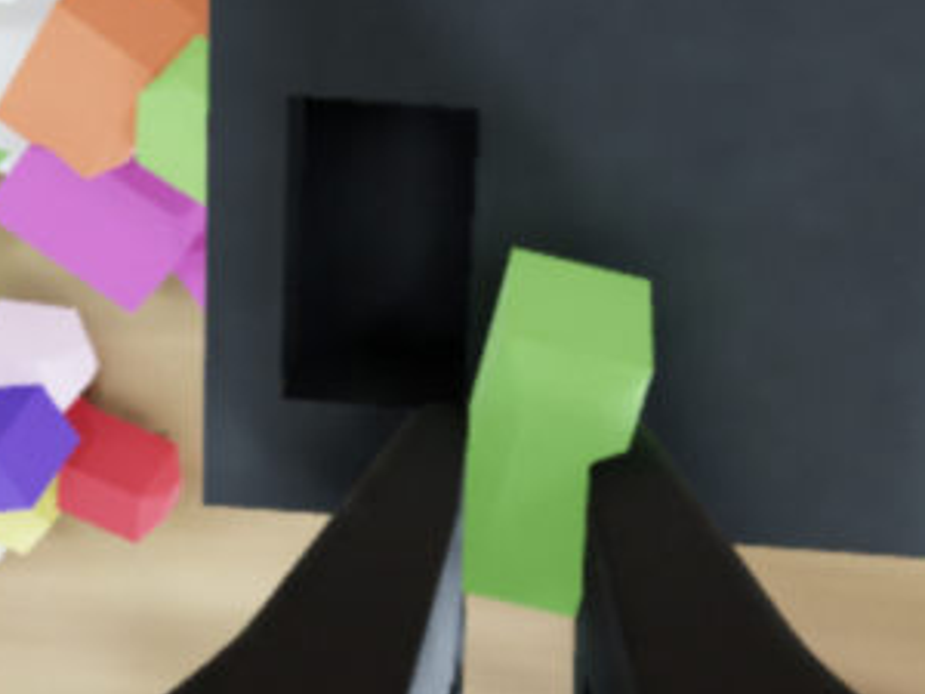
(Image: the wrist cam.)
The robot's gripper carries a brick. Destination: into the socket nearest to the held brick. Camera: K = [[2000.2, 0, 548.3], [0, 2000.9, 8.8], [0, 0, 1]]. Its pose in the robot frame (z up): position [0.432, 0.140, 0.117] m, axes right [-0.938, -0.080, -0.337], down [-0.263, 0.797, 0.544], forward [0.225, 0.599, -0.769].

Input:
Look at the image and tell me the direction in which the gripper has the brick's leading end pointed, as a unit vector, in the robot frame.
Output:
[0.27, 0.27, -0.92]
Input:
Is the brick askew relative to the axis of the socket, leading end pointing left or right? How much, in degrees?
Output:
1.1° left
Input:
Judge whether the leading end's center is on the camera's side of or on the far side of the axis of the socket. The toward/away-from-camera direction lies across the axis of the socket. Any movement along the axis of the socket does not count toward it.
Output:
Far side
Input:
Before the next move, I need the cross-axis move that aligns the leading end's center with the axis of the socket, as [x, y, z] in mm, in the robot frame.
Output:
[10.7, -5.1, 1.0]
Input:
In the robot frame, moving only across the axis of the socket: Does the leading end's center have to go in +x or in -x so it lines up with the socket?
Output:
+x
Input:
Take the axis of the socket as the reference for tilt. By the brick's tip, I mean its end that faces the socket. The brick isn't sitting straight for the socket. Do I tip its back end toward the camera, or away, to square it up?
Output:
Toward
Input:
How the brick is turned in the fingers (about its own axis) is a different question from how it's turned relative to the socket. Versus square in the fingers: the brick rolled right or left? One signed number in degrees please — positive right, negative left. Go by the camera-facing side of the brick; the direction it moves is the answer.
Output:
12.3
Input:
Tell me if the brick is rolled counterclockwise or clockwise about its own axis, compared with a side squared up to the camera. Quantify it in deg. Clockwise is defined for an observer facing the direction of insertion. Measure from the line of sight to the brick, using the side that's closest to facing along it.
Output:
10.7° clockwise
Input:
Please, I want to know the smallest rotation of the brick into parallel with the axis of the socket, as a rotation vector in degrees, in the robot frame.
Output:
[5, 1, 2]
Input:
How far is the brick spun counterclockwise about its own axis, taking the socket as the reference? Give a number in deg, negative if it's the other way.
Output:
-10.9
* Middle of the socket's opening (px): (377, 257)
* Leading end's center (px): (546, 384)
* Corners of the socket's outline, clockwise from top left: (287, 95), (478, 108), (462, 411), (280, 398)
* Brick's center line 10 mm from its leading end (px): (539, 485)
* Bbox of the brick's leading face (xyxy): [447, 247, 650, 513]
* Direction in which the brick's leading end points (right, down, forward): [0.04, -0.36, 0.93]
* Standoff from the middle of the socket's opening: 3 mm
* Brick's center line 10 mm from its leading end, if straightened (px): (539, 471)
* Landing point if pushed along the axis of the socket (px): (548, 362)
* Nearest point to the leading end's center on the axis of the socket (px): (371, 276)
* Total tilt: 4.9°
